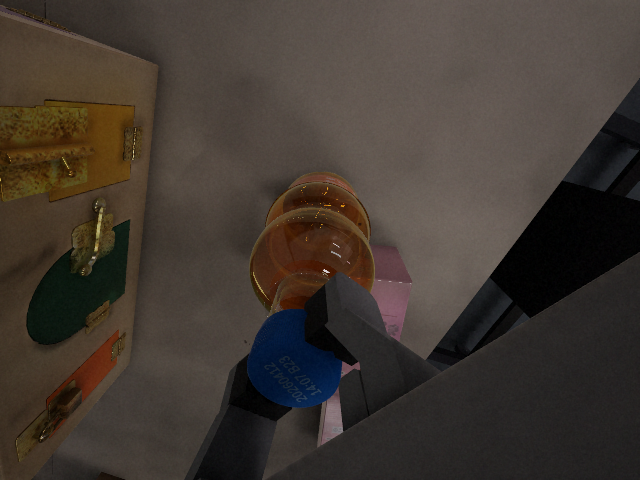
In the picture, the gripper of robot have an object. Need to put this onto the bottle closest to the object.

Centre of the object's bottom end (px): (300, 341)
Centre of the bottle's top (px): (305, 315)
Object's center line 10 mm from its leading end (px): (294, 366)
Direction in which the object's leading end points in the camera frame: [0.11, -0.39, 0.91]
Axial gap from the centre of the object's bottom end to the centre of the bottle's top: 1.1 cm
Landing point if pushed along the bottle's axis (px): (303, 319)
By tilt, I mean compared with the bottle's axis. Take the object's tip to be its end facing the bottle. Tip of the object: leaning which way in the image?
Right
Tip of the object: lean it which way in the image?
Left
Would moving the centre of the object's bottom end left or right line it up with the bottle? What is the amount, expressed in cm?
0.0 cm
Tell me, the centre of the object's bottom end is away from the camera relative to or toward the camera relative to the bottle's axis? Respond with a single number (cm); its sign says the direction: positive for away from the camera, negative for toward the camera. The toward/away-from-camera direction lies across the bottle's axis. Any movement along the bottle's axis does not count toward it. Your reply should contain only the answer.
0.2
